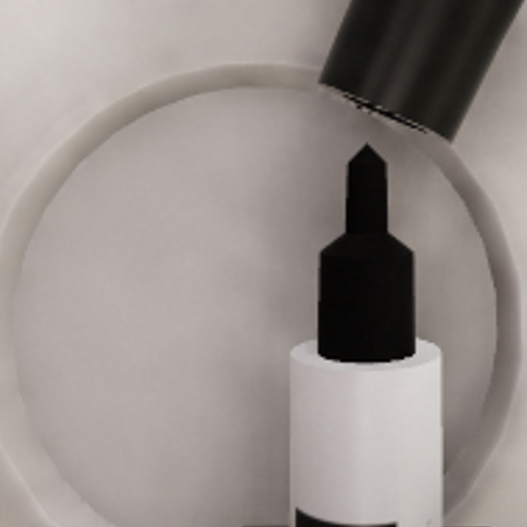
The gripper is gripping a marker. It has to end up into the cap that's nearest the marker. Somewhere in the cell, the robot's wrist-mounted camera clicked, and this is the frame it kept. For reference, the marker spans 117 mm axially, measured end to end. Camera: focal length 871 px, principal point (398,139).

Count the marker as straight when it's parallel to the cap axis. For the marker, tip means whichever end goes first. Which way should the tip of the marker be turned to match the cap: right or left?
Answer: Right

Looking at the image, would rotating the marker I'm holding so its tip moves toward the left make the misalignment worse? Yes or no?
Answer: Yes
